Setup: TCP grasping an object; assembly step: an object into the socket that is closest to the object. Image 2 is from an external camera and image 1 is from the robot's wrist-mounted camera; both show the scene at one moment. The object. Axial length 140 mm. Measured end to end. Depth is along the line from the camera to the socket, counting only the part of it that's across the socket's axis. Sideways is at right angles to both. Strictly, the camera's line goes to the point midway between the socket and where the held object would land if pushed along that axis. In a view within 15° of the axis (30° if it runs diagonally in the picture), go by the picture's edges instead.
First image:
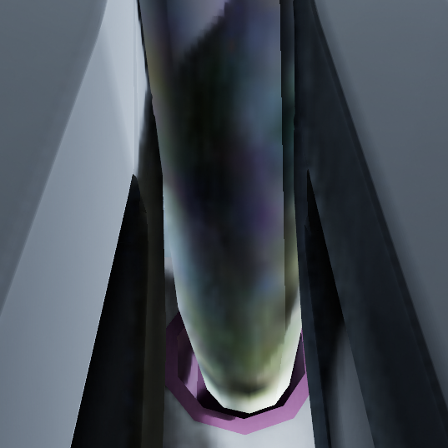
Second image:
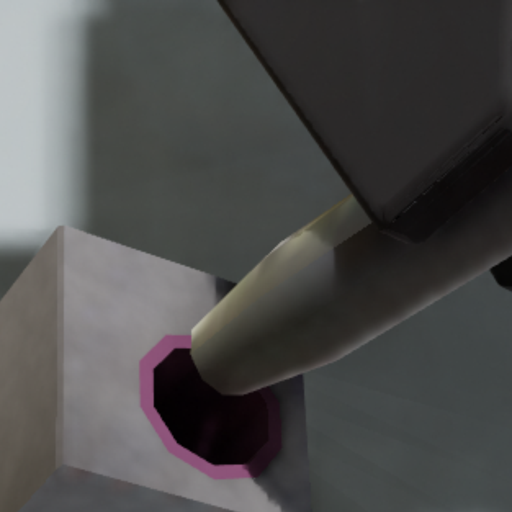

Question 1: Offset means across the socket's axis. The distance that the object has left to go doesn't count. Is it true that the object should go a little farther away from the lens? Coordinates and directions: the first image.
Yes

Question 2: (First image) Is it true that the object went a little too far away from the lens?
No

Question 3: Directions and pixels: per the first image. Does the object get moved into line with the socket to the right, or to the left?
left

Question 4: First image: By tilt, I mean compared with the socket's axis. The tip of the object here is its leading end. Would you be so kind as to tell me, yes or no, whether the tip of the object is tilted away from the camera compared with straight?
No

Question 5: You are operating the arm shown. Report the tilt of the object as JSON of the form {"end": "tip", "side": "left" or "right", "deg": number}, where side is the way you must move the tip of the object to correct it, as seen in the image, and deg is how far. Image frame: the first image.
{"end": "tip", "side": "left", "deg": 6}

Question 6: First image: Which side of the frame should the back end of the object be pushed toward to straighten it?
Right
